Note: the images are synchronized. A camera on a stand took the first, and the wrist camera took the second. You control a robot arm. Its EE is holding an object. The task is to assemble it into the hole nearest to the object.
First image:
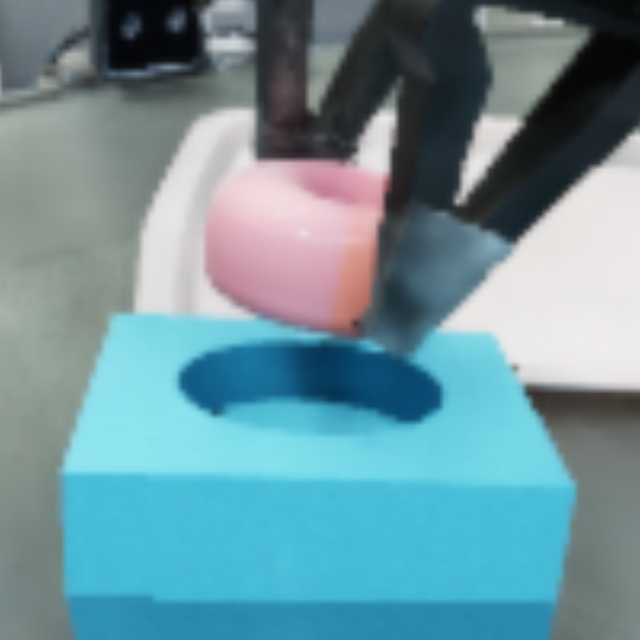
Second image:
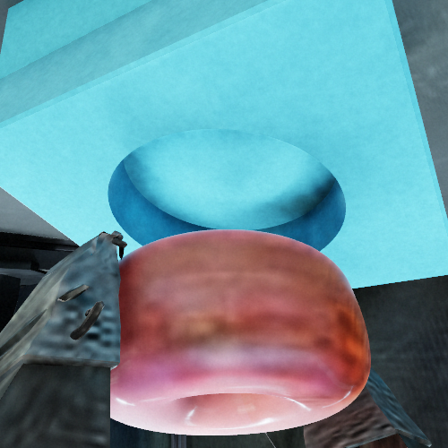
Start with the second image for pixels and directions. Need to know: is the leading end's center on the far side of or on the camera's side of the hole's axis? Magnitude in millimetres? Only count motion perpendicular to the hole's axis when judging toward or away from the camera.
0.0 mm
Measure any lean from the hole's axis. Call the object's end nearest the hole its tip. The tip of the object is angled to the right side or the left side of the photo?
It is angled to the left side.
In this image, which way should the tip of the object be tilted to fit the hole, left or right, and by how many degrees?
Right, 6 degrees
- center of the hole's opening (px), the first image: (311,383)
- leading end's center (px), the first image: (323,299)
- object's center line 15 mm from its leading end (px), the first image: (337,236)
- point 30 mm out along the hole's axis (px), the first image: (324,255)
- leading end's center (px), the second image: (221,284)
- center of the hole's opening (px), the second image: (224,215)
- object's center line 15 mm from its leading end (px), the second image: (223,351)
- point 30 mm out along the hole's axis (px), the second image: (214,327)
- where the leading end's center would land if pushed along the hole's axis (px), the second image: (227,215)
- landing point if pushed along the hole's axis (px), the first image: (314,383)
